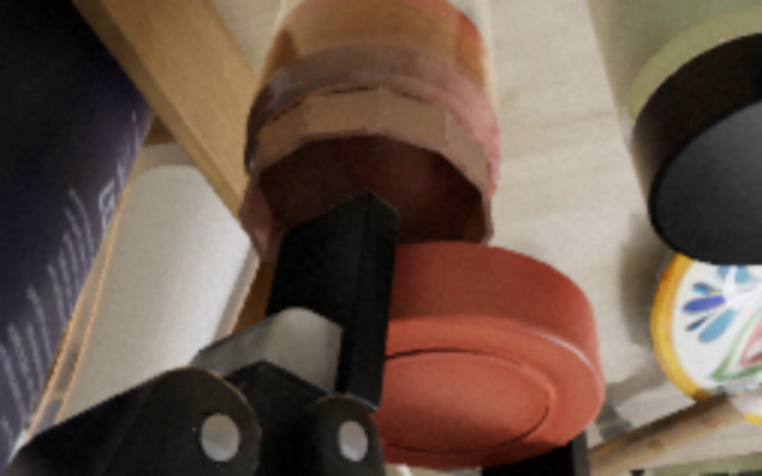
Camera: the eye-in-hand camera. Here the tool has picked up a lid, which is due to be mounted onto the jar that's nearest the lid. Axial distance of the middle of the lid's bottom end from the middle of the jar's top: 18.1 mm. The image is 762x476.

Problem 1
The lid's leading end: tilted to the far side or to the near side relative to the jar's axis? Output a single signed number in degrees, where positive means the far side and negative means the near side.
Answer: -1
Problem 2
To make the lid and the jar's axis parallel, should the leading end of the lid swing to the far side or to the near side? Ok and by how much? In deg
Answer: Far side, 1°
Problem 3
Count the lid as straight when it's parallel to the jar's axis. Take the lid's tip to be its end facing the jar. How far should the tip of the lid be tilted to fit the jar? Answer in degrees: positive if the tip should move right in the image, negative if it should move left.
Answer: -2°
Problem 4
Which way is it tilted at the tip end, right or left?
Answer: right
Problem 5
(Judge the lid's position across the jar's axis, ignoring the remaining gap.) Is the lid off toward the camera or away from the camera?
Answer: away from the camera
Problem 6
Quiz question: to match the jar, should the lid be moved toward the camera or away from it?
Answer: Toward it
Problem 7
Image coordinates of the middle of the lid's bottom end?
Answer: (448, 335)
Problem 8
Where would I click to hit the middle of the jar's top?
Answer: (368, 224)
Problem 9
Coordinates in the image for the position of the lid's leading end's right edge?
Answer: (593, 340)
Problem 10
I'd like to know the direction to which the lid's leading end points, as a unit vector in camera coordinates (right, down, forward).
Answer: [0.00, -0.74, 0.68]
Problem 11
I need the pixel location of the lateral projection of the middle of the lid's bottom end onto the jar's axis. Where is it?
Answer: (362, 299)
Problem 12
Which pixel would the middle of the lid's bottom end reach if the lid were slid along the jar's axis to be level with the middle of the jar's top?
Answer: (446, 261)
